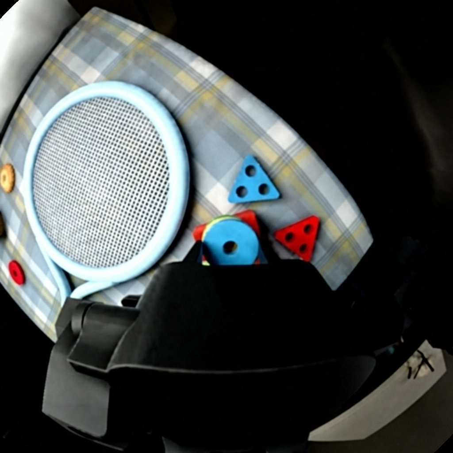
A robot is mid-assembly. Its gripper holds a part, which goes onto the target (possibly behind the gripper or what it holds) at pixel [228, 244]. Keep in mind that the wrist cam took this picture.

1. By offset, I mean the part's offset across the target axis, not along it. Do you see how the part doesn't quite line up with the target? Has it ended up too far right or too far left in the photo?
It's ended up too far right.

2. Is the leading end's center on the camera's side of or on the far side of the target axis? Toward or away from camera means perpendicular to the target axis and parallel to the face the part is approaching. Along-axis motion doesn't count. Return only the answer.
Camera's side

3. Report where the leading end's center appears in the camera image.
[230, 244]

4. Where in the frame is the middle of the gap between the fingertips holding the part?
[228, 244]

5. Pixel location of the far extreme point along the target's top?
[230, 268]

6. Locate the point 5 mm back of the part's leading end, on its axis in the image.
[230, 247]

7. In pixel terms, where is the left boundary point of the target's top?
[201, 247]

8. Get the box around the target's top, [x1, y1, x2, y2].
[202, 218, 254, 268]

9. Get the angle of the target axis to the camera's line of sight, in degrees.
19

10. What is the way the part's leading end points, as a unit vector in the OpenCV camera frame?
[-0.01, -0.26, 0.97]

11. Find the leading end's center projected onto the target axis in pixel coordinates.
[228, 246]

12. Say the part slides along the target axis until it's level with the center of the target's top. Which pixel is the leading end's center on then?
[230, 242]
